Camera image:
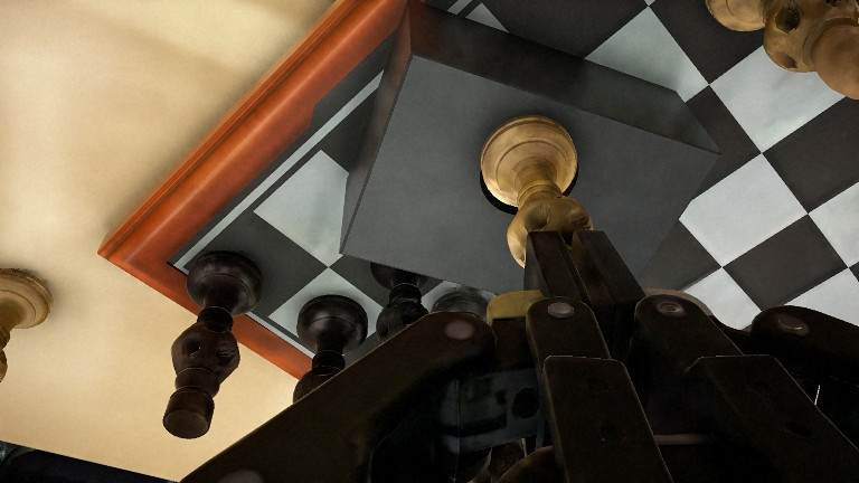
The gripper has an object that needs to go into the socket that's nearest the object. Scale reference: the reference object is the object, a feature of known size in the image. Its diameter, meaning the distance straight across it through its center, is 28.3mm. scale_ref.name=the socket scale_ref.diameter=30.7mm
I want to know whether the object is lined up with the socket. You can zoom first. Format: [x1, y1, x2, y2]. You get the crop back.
[390, 10, 650, 270]
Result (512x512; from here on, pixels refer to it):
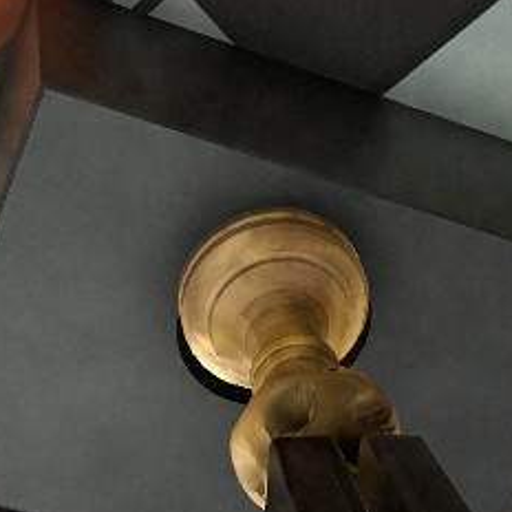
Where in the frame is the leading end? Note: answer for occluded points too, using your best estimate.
(269, 289)
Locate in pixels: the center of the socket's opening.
(273, 325)
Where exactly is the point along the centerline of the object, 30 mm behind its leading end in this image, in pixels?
(301, 392)
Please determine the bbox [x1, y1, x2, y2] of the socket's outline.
[176, 237, 371, 405]
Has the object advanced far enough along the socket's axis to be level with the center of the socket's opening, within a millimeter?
Yes
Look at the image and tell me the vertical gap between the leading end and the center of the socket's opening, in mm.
1 mm
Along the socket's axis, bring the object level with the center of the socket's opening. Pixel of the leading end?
(268, 286)
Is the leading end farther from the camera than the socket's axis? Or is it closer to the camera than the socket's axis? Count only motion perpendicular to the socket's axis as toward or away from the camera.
Closer
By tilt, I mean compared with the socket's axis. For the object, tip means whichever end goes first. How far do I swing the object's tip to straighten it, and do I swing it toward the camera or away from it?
2°, toward the camera
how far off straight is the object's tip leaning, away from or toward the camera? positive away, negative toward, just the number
+2°
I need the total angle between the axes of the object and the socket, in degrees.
2°
